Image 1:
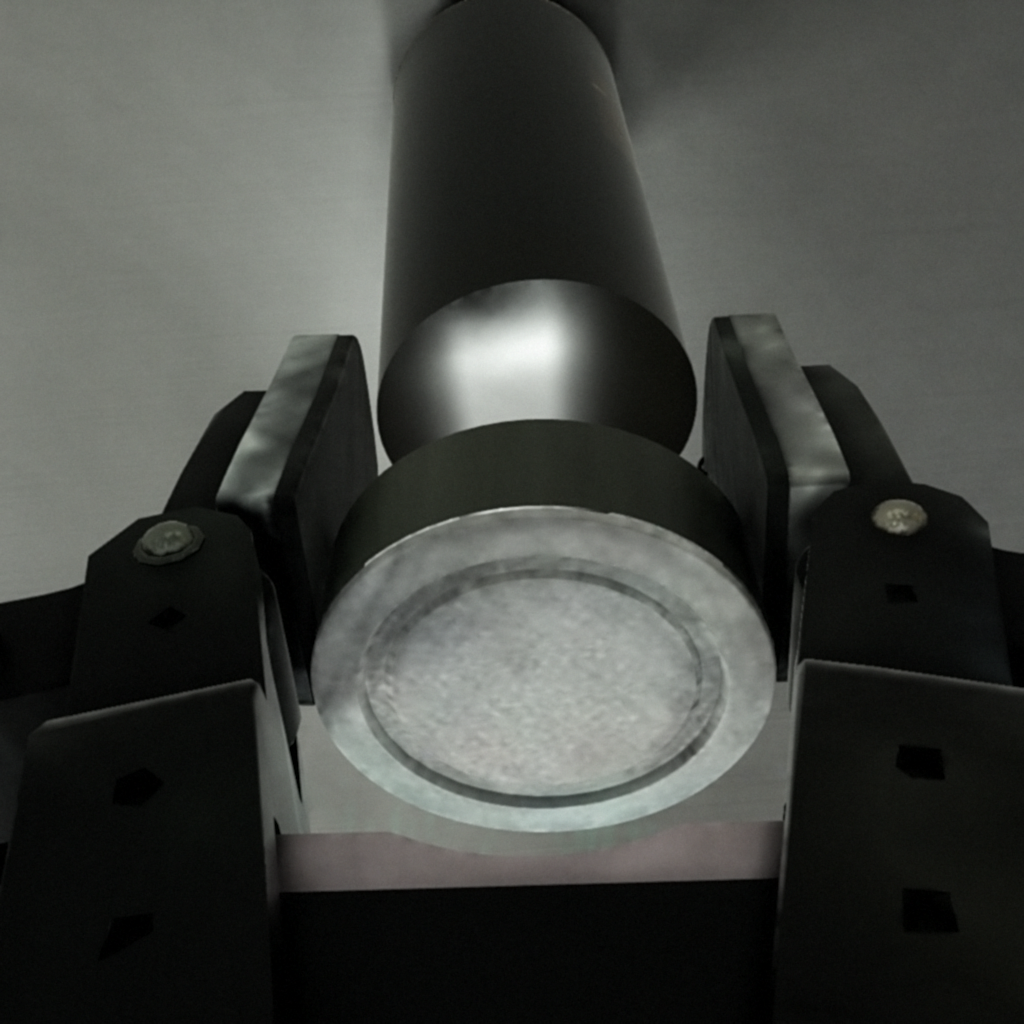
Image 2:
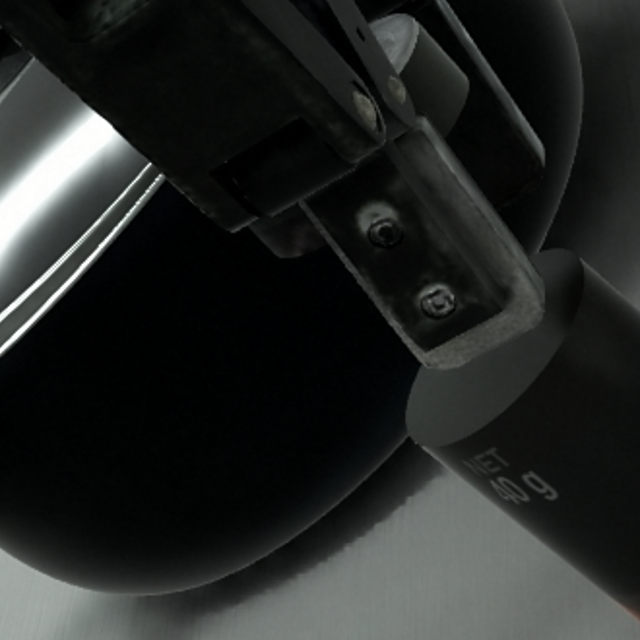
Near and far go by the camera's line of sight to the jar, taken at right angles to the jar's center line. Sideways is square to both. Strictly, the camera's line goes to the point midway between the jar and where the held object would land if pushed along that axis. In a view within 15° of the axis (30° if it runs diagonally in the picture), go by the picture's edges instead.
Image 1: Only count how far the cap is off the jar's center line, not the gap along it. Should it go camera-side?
No.

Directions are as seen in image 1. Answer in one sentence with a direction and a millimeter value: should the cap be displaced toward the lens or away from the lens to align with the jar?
It should be displaced 10 mm away from the lens.

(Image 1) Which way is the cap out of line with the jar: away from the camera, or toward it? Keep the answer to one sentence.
It is out of line toward the camera.

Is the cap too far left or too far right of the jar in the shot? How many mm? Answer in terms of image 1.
Left, 2 mm

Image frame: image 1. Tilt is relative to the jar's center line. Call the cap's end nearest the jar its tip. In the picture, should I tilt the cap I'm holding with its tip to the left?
Yes

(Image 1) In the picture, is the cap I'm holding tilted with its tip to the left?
No

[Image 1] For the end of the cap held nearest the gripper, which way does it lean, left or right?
left

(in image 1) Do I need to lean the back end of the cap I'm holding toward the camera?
No.
